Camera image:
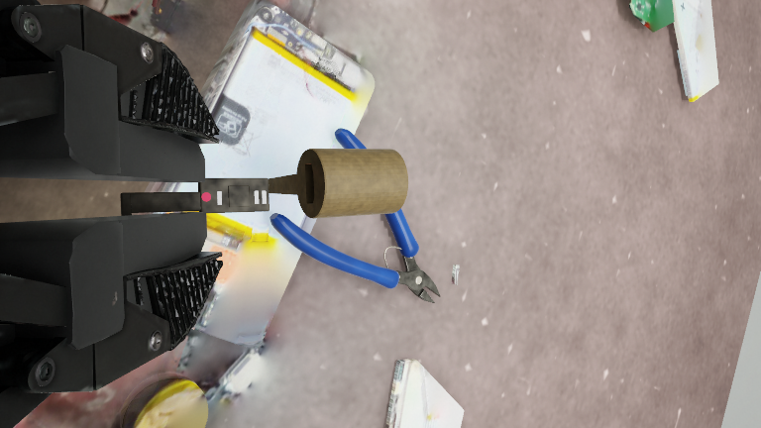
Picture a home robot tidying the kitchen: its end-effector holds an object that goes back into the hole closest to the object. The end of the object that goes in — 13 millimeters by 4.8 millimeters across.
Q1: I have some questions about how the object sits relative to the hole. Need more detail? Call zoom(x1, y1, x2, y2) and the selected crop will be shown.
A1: zoom(120, 120, 350, 350)
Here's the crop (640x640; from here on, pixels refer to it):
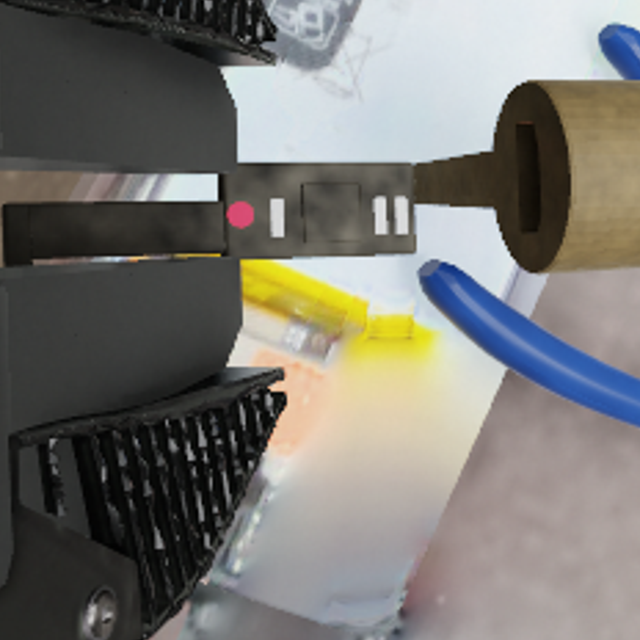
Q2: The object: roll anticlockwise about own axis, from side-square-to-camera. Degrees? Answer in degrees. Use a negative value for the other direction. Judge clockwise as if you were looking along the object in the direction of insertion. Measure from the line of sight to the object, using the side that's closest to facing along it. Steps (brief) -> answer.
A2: Across its leading end, its midline runs from [410, 162] to [413, 254]
Square to the camera, that would run from [410, 162] to [412, 254]
So it's rolled about 2° anticlockwise
=> 2
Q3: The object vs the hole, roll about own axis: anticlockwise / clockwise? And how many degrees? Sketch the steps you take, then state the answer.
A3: Across its leading end, its midline runs from [410, 162] to [413, 254]
Matched to the hole, that would run from [410, 162] to [412, 254]
So it's rolled about 2° anticlockwise
=> Anticlockwise, 2°
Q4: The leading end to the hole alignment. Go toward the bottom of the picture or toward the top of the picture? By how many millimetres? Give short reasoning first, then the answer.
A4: Leading end at [411, 208], hole at [528, 177]
Gap along the axis ≈ 14.6 mm
Pushed straight in, it lands at [507, 204]
Its miss has a component of 26.1 px toward the bottom of the picture
Scale that way ≈ 7.01 px/mm
Offset = 26.1 / 7.01 = 3.7 mm
=> Up, 3.7 mm
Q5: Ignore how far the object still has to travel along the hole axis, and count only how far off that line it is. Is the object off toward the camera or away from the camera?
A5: away from the camera
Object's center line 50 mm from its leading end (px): [20, 215]
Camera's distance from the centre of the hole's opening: 21.6 cm
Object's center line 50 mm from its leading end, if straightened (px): [21, 224]
